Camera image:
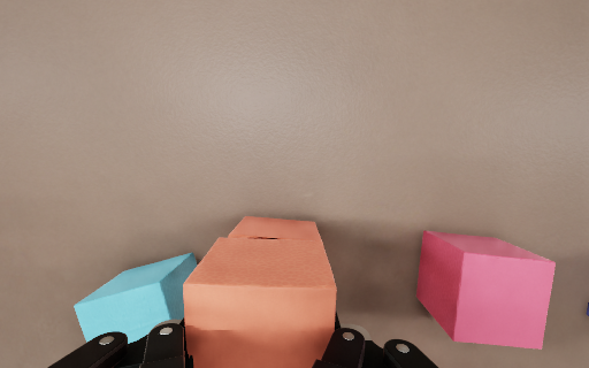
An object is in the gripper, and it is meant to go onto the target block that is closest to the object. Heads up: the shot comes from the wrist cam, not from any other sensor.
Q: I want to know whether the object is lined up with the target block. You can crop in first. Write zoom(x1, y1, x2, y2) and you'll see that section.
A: zoom(130, 128, 370, 368)
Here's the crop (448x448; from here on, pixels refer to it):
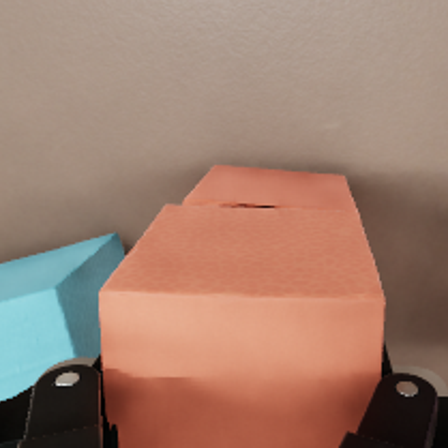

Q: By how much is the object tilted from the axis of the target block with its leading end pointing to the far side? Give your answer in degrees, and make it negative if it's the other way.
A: -3

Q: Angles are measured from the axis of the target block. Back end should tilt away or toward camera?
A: toward

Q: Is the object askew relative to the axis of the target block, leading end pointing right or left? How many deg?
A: left, 1°

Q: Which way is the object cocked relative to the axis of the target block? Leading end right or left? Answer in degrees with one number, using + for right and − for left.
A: -1

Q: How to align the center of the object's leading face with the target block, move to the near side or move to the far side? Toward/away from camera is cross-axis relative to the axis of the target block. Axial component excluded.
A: far side

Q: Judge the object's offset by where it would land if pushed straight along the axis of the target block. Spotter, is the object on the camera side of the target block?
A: Yes

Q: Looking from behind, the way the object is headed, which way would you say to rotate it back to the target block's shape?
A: Clockwise.

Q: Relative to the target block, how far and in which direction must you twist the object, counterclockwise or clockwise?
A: Twist it 5° clockwise.

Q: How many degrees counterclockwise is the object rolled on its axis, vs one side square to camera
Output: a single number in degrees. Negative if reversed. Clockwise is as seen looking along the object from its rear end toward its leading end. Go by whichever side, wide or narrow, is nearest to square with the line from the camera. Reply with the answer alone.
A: 9
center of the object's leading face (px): [261, 293]
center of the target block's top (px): [262, 295]
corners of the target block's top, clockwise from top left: [182, 196], [358, 214], [339, 391], [168, 374]
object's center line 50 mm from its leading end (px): [243, 398]
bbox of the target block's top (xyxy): [168, 196, 358, 391]
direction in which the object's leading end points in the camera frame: [0.00, -0.14, 0.99]
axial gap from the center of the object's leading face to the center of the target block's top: 9.3 mm
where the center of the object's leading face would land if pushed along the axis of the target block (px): [264, 281]
